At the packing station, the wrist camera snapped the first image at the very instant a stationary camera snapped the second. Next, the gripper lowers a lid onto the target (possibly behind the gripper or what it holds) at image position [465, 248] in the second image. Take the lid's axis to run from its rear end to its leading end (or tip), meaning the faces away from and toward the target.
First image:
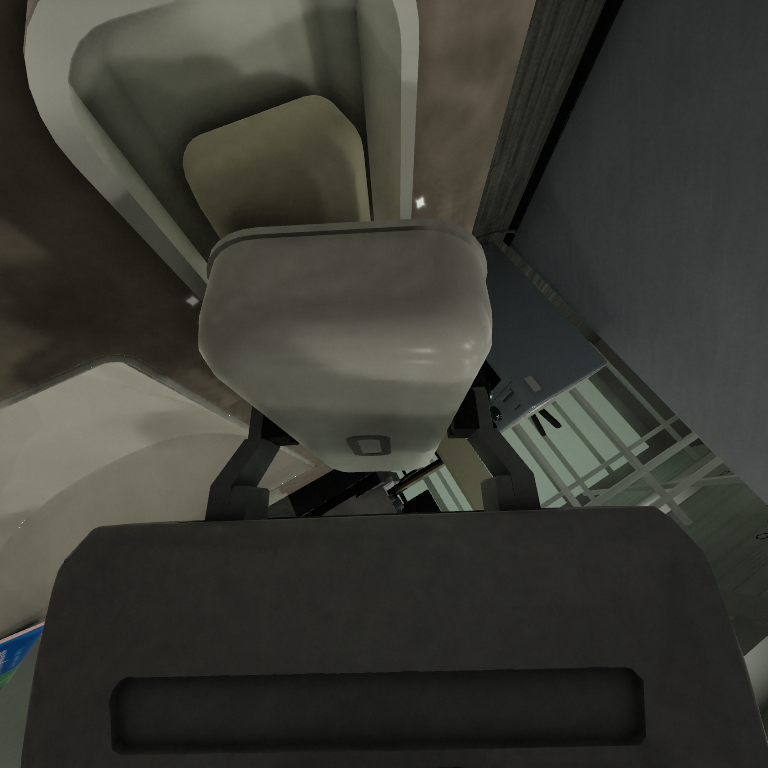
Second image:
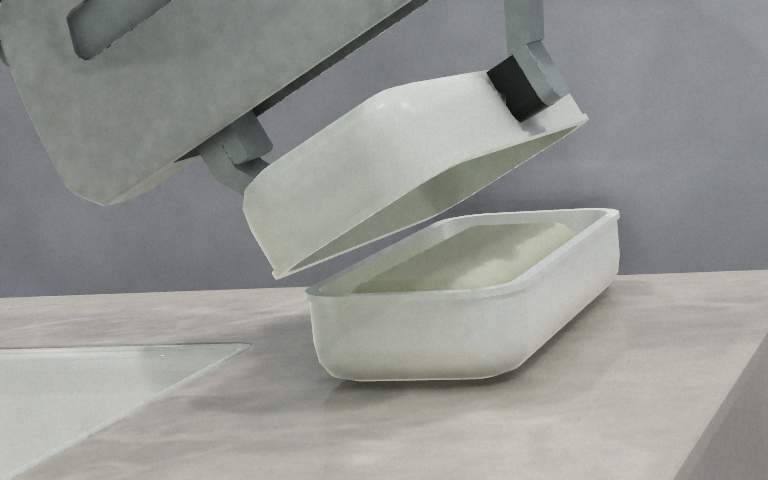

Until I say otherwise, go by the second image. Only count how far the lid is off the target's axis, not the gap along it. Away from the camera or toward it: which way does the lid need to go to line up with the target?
away
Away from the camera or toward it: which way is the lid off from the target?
toward
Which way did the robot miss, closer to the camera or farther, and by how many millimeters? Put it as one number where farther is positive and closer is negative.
-17.0 mm
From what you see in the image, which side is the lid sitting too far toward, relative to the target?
The left
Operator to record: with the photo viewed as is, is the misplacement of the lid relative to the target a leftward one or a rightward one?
Leftward
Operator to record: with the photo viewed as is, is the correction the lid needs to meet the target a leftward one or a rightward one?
Rightward
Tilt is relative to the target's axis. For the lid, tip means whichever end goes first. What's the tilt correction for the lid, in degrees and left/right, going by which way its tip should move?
26° left
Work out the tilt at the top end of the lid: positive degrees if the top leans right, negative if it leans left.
-26°
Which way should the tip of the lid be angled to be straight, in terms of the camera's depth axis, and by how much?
Away from the camera, 11°
